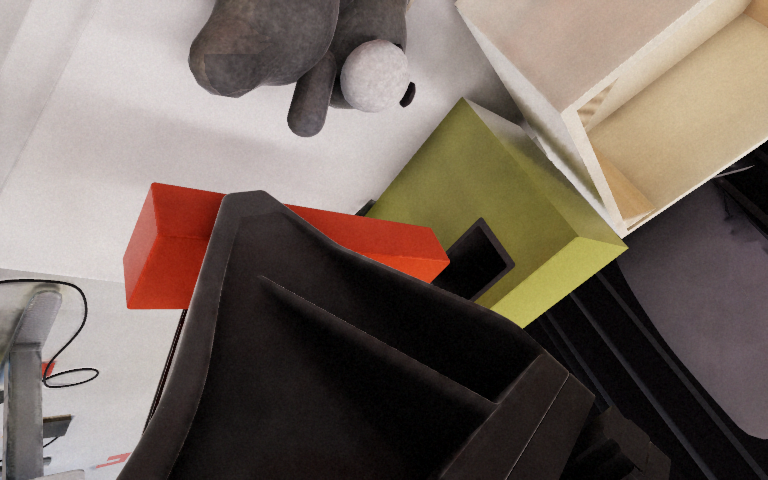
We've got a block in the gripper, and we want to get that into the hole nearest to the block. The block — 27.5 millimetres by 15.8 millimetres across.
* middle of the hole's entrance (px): (464, 270)
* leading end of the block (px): (417, 268)
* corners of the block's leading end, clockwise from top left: (431, 226), (451, 262), (404, 309), (388, 274)
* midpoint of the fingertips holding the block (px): (223, 243)
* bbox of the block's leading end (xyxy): [388, 226, 451, 309]
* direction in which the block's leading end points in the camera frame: [0.75, 0.09, 0.65]
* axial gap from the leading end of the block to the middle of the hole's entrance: 31 mm
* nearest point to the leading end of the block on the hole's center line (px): (414, 267)
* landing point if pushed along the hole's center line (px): (468, 272)

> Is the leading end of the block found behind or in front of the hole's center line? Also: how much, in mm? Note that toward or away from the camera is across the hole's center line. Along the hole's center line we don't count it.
2 mm in front

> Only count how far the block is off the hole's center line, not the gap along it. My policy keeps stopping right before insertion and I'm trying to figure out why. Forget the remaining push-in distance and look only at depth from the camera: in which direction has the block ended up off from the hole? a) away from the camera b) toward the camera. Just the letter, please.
b

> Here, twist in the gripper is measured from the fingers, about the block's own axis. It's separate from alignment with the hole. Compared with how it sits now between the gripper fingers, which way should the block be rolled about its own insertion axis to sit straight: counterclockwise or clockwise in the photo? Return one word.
counterclockwise

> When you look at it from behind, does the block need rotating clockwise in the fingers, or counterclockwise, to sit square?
counterclockwise

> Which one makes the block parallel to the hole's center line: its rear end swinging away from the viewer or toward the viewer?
toward

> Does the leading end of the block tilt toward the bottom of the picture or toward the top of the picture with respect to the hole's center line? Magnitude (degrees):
0°
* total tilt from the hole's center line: 3°
